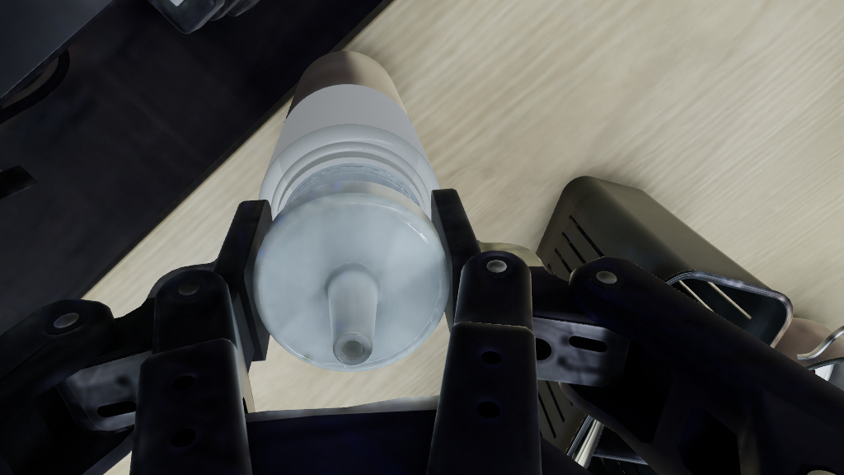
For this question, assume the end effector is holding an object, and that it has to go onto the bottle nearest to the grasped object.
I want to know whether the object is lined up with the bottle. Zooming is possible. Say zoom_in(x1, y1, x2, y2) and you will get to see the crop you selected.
zoom_in(150, 105, 520, 475)
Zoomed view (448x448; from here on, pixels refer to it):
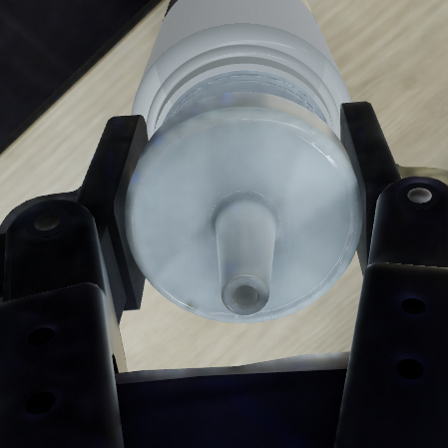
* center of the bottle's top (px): [246, 162]
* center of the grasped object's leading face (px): [246, 198]
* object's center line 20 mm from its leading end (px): [245, 249]
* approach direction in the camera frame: [-0.13, -0.44, 0.89]
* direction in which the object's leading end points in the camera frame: [-0.11, -0.33, 0.94]
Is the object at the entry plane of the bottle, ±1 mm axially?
no
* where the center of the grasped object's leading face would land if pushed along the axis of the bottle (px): [244, 163]
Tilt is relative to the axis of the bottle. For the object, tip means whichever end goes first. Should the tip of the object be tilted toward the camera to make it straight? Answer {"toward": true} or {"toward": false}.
{"toward": true}
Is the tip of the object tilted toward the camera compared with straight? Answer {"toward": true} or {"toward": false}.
{"toward": false}
